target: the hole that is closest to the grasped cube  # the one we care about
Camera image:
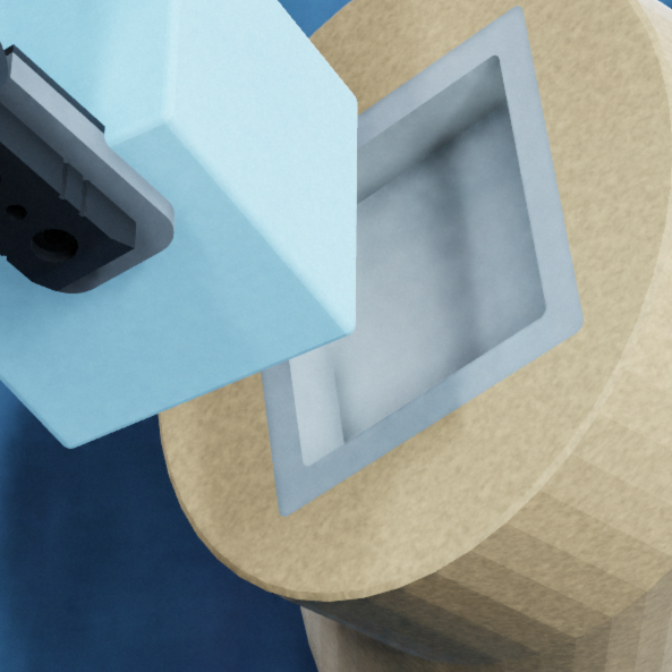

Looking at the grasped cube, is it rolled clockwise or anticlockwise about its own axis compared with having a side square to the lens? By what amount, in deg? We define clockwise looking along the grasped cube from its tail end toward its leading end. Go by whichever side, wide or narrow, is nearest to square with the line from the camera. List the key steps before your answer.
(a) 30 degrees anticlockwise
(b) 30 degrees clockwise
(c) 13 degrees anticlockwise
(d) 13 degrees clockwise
Across its leading end, its midline runs from (77, 332) to (359, 212)
Square to the camera, that would run from (90, 384) to (341, 163)
So it's rolled about 30° clockwise
Answer: b
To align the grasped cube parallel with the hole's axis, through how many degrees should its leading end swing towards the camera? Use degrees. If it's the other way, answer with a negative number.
0
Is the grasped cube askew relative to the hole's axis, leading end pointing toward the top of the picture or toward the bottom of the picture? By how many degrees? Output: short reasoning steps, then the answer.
Leading end at (216, 273)
10 mm back along its center line: (180, 232)
If it were straight, that would be at (168, 249)
The difference has a component of 20.2 px toward the top of the picture
At about 6.76 px/mm, that's 20.2 / 6.76 = 3.0 mm
Its tail end leans asin(3.0 / 10) = 17° that way, so its leading end points toward the bottom of the picture
Answer: down, 17 degrees
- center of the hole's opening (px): (401, 259)
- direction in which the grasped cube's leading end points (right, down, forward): [0.52, 0.64, 0.57]
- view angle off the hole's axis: 50 degrees
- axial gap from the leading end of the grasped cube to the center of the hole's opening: 33.2 mm
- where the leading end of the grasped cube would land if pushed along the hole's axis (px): (367, 351)
